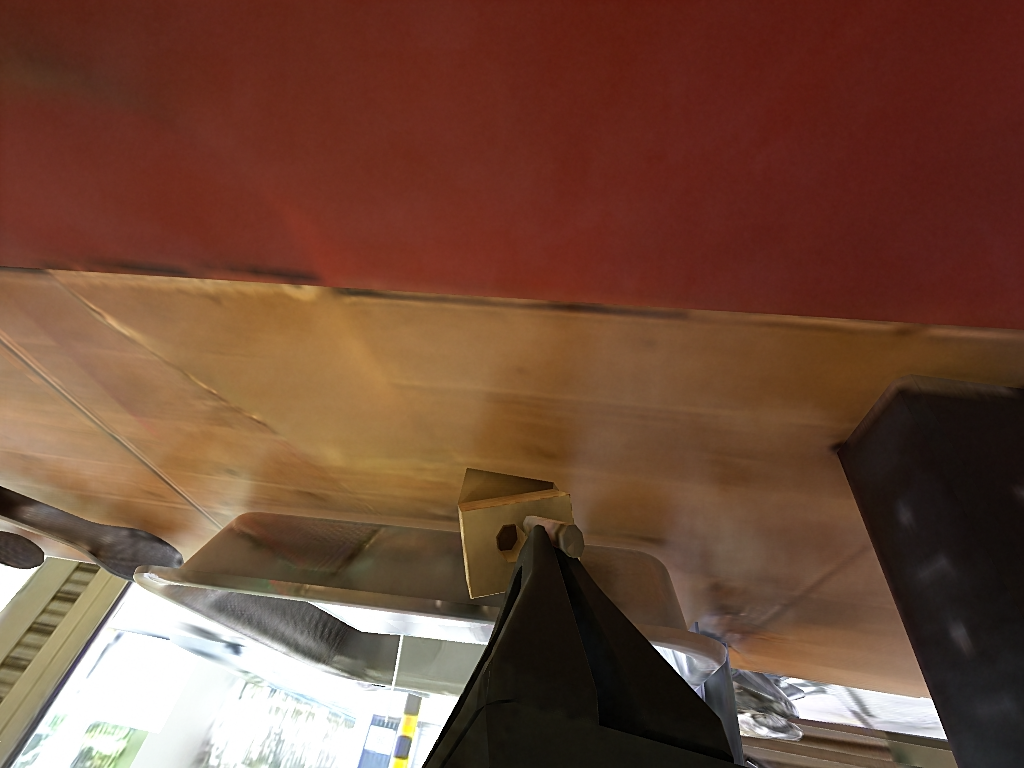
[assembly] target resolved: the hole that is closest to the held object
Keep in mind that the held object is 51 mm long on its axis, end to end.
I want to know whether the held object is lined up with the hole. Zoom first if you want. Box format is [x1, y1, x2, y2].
[460, 460, 590, 590]
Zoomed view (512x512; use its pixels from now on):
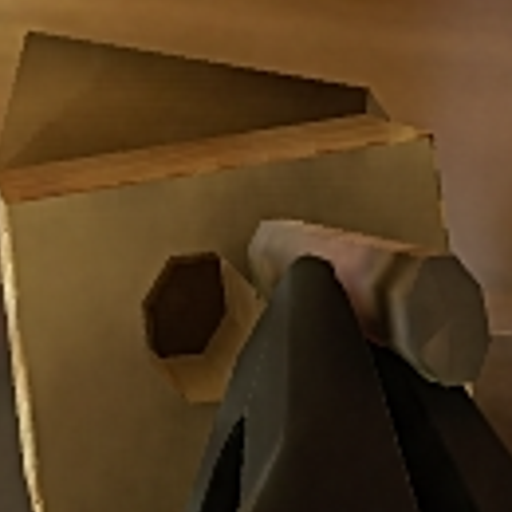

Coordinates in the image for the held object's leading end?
[277, 265]

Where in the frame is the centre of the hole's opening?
[203, 327]

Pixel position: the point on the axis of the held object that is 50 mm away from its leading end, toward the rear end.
[450, 319]

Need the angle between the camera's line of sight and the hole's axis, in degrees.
14°

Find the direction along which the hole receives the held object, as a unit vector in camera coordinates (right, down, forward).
[-0.16, 0.16, 0.97]

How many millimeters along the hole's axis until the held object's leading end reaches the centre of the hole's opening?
Hard to tell when looking along the axis: probably 0 to 13 mm. A side view would help.

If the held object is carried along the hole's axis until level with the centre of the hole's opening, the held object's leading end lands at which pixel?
[267, 257]

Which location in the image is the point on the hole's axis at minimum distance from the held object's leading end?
[211, 336]

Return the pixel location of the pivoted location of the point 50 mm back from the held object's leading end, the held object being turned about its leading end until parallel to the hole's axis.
[412, 368]

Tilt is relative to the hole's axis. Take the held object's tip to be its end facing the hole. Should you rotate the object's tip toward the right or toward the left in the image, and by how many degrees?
Toward the right, 3°

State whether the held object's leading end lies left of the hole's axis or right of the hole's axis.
Right

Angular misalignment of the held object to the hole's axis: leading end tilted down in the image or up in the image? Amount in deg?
Down, 4°

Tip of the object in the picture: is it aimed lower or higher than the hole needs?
lower

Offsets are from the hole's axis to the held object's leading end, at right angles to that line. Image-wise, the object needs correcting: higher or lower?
Lower
